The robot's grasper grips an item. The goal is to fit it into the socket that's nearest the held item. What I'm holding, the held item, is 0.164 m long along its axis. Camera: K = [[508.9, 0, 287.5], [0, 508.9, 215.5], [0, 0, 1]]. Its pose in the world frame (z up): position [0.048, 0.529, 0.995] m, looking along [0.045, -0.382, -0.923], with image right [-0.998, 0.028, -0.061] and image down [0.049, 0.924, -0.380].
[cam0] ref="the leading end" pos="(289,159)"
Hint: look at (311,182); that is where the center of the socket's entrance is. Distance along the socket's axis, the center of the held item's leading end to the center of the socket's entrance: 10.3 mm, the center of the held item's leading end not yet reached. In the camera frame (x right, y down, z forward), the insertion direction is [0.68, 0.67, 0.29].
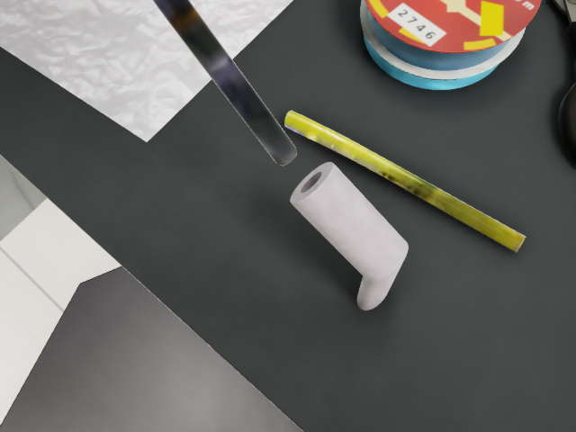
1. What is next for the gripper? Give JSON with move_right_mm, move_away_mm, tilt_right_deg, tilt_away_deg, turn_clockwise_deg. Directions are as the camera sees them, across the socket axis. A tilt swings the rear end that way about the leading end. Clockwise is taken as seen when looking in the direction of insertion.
{"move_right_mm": 0.0, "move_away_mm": 0.7, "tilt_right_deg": -7, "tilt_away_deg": 8, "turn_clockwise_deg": 0}

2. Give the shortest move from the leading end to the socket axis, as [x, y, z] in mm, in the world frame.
[0.1, -0.4, -0.5]

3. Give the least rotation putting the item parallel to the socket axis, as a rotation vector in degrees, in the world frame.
[5, 9, 3]

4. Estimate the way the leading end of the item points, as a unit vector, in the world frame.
[-0.51, 0.51, -0.70]
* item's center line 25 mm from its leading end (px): (240,93)
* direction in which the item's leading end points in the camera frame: [0.56, 0.71, 0.43]
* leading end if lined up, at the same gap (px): (288,159)
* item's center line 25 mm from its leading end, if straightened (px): (231,99)
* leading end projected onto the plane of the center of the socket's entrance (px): (311,182)
